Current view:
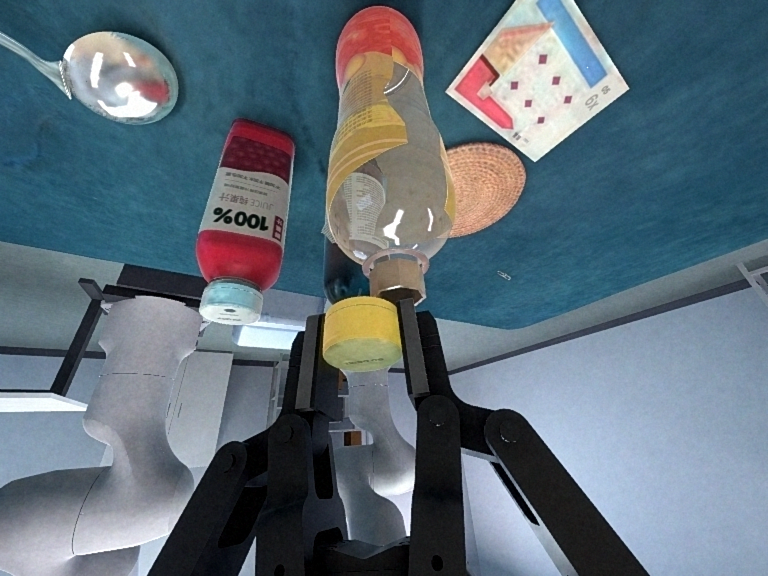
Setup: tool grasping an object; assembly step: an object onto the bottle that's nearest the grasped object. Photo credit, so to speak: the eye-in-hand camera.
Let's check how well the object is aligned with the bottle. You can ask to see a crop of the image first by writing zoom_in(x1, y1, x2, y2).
zoom_in(220, 230, 470, 480)
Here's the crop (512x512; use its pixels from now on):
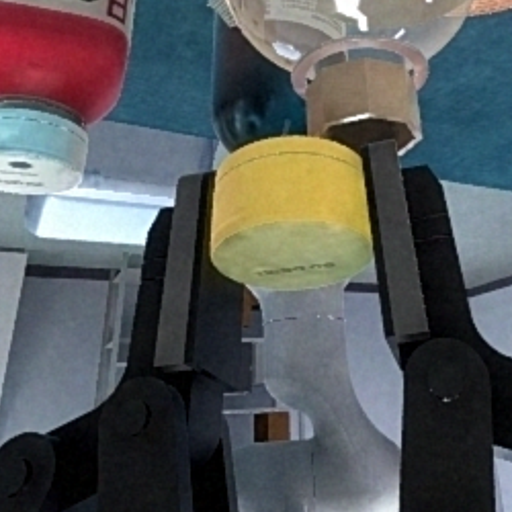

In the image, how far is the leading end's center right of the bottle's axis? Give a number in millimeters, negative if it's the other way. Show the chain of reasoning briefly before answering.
Leading end at [293, 179], bottle at [365, 140]
Gap along the axis ≈ 10.9 mm
Pushed straight on, it lands at [292, 130]
Its miss has a component of 72.6 px left
Scale that way ≈ 4.69 px/mm
Offset = 72.6 / 4.69 = 15.5 mm
Answer: -15.5

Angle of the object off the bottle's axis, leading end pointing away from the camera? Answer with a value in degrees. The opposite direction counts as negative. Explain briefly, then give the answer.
Leading end at [293, 179]
10 mm back along its center line: [294, 225]
If it were straight, that would be at [294, 228]
The difference has a component of 2.9 px toward the camera
At about 1.6 px/mm, that's 2.9 / 1.6 = 1.8 mm
Its back end leans asin(1.8 / 10) = 10° that way, so its leading end points away from the camera
Answer: +10

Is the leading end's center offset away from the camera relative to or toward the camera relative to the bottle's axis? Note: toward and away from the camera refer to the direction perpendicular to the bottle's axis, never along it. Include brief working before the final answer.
Leading end at [293, 179], bottle at [365, 140]
Gap along the axis ≈ 10.9 mm
Pushed straight on, it lands at [292, 130]
Its miss has a component of 13.9 px toward the camera
Scale that way ≈ 2.04 px/mm
Offset = 13.9 / 2.04 = 6.8 mm
Answer: toward

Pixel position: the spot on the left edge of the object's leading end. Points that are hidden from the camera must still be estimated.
[217, 184]

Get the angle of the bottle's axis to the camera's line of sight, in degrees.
65°

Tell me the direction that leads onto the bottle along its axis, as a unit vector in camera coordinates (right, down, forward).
[-0.06, -0.89, 0.46]

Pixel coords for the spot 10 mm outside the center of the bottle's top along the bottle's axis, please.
[369, 183]
